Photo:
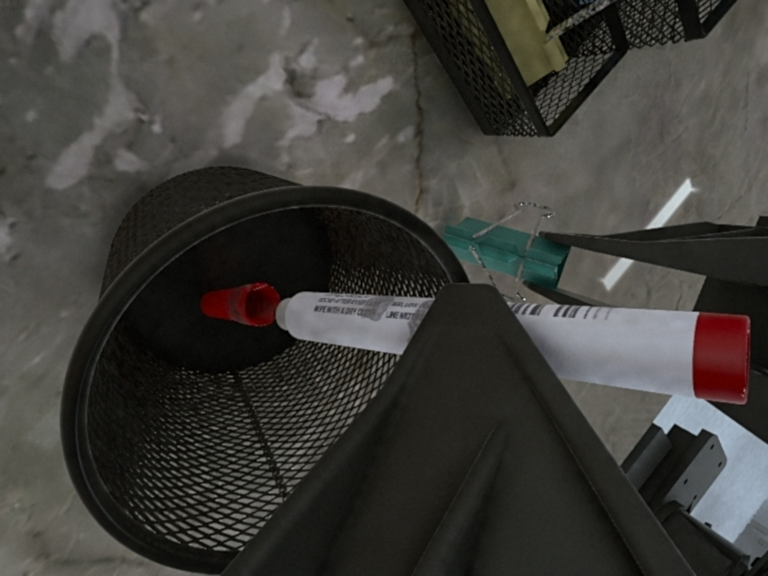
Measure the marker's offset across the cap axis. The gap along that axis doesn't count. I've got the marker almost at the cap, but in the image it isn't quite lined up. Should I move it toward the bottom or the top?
top
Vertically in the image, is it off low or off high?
Low
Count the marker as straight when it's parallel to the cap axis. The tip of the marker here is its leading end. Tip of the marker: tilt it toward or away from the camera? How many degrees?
Away, 2°
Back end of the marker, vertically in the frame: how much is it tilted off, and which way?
2°, down
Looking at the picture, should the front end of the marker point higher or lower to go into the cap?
lower
